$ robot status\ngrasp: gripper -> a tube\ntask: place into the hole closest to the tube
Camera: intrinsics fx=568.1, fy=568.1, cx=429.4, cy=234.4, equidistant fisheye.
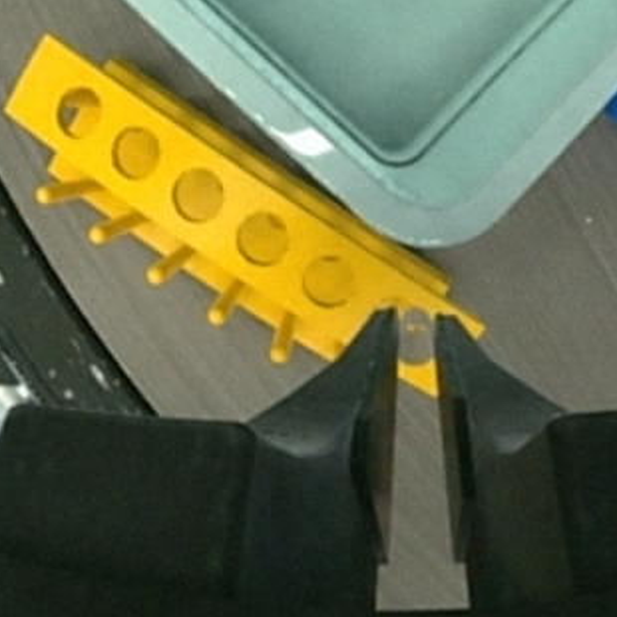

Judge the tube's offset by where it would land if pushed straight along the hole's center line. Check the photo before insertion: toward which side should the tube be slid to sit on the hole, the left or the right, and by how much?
The left, 8 mm
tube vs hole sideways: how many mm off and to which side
8 mm, right
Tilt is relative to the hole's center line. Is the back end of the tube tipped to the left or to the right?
left
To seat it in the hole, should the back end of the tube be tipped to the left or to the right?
right
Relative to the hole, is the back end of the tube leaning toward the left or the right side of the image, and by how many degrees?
Toward the left side, 3 degrees
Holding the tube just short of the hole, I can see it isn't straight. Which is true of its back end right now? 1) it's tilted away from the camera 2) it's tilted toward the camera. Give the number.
2
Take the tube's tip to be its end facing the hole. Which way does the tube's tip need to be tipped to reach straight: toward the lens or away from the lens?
Toward the lens, by 15°.
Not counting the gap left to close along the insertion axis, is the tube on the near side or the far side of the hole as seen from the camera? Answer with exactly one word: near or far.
near
